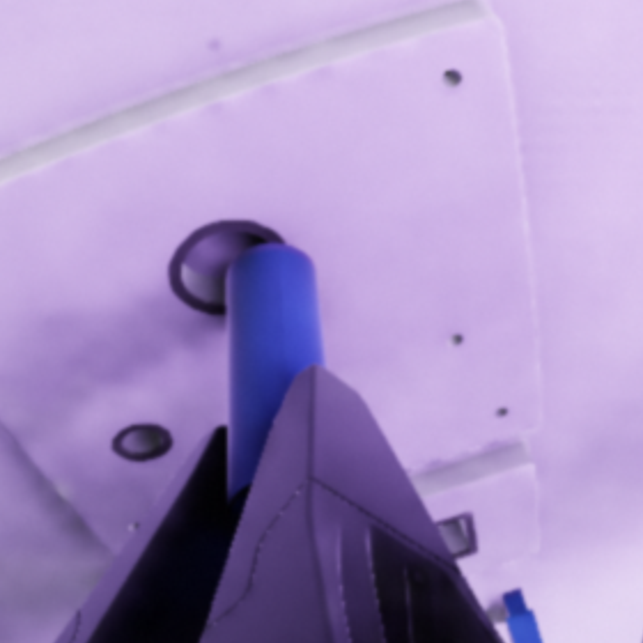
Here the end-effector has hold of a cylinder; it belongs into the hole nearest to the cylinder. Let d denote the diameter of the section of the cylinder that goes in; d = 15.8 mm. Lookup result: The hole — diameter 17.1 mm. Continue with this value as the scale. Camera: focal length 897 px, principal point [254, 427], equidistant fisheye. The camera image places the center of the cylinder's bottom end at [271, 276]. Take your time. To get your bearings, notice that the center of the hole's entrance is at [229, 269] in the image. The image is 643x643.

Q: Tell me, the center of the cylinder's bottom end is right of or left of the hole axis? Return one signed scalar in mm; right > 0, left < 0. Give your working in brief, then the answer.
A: Leading end at [271, 276], hole at [229, 269]
Gap along the axis ≈ 3.3 mm
Pushed straight in, it lands at [268, 264]
Its miss has a component of 38.9 px right
Scale that way ≈ 5.66 px/mm
Offset = 38.9 / 5.66 = 6.9 mm
So: 6.9
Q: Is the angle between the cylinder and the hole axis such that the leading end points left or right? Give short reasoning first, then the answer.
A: Leading end at [271, 276]
20 mm back along its center line: [277, 358]
If it were straight, that would be at [293, 357]
The difference has a component of 16.4 px left
At about 6.28 px/mm, that's 16.4 / 6.28 = 2.6 mm
Its back end leans asin(2.6 / 20) = 7° that way, so its leading end points right
So: Right
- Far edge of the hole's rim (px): [238, 303]
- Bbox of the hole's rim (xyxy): [181, 230, 277, 305]
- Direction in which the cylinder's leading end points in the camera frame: [-0.03, -0.78, 0.63]
